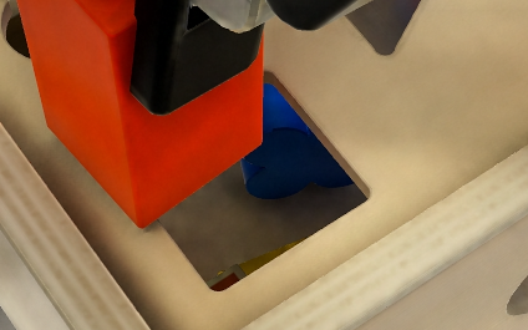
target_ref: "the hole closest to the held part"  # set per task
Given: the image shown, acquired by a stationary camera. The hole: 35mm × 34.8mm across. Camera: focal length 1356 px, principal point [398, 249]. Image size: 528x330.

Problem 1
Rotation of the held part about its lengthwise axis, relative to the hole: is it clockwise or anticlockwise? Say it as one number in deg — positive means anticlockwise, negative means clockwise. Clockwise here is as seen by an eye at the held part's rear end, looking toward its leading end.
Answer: 6
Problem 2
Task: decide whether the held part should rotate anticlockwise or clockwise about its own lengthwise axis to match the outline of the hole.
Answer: clockwise
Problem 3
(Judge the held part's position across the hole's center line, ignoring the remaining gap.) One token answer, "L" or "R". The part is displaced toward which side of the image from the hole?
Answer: L
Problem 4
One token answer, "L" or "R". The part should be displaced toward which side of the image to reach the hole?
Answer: R
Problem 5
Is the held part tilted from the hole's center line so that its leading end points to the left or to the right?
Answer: left
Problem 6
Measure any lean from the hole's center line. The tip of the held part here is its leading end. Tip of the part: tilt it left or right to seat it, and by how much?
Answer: Right by 3°
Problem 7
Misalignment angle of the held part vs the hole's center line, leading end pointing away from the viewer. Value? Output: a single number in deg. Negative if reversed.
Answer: 2
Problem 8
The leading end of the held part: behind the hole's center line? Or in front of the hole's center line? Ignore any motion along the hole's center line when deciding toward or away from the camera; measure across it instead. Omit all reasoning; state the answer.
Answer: behind
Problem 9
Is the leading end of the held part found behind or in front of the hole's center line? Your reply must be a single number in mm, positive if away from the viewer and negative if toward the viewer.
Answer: 11.2
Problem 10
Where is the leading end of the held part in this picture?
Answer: [155, 135]
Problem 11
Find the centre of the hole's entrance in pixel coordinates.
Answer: [242, 176]
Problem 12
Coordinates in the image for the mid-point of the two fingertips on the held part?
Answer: [125, 15]
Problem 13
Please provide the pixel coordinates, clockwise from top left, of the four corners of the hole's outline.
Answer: [111, 157], [268, 67], [375, 195], [215, 295]
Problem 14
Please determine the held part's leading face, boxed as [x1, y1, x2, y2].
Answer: [44, 44, 265, 232]
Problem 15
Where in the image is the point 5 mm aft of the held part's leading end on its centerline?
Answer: [153, 121]
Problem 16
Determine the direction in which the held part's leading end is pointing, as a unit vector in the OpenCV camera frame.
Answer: [-0.10, 0.44, 0.89]
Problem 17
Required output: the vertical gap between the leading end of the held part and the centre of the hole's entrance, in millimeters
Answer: 1.3 mm
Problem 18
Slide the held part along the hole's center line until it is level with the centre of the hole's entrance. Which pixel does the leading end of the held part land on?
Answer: [156, 139]
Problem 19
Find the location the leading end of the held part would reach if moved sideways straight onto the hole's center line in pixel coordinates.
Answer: [242, 172]
